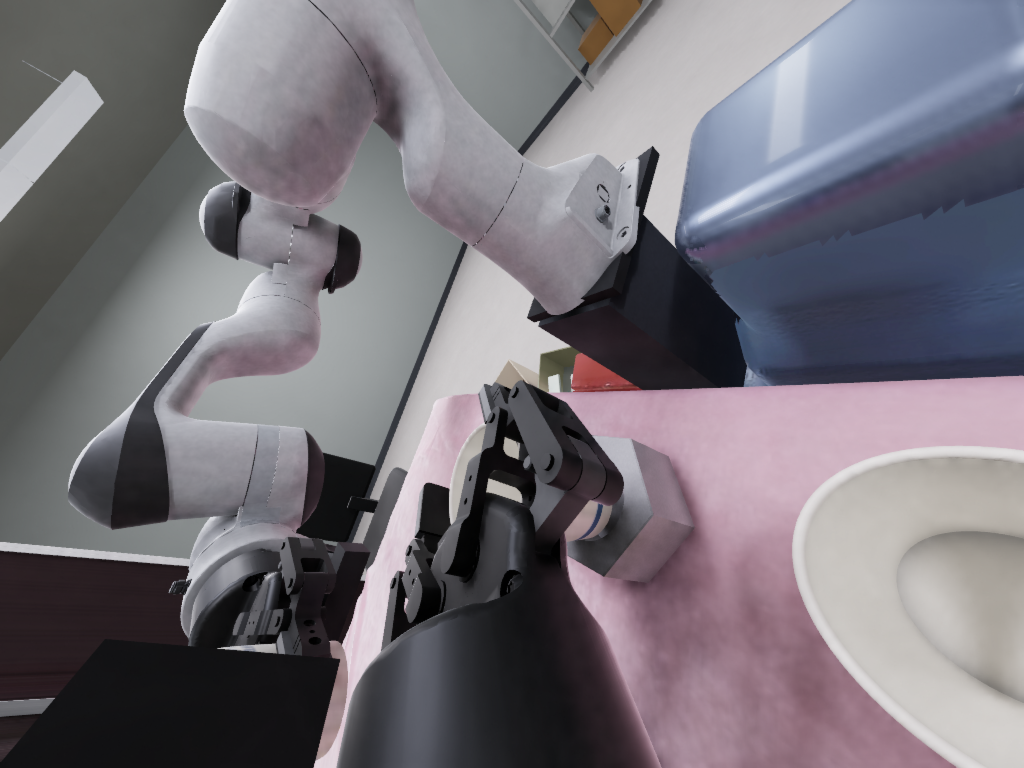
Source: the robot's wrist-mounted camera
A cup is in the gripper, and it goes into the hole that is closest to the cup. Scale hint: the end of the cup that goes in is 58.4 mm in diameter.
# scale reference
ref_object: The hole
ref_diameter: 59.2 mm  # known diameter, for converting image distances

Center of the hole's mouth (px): [589, 494]
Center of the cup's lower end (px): [581, 497]
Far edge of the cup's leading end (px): [554, 490]
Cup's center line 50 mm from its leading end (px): [527, 490]
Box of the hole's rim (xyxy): [559, 454, 624, 540]
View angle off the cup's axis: 39.8°
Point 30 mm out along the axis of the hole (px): [558, 485]
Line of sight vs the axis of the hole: 42.9°
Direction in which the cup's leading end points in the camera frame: [0.78, 0.29, 0.56]
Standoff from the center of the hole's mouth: 6.7 mm
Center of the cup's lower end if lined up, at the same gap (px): [582, 492]

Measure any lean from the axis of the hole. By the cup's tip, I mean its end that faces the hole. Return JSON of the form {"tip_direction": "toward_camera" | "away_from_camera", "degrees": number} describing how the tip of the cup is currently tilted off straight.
{"tip_direction": "away_from_camera", "degrees": 4.6}

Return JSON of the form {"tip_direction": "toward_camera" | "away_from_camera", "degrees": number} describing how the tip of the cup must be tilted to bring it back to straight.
{"tip_direction": "toward_camera", "degrees": 4.6}

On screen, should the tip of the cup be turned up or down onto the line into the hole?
down
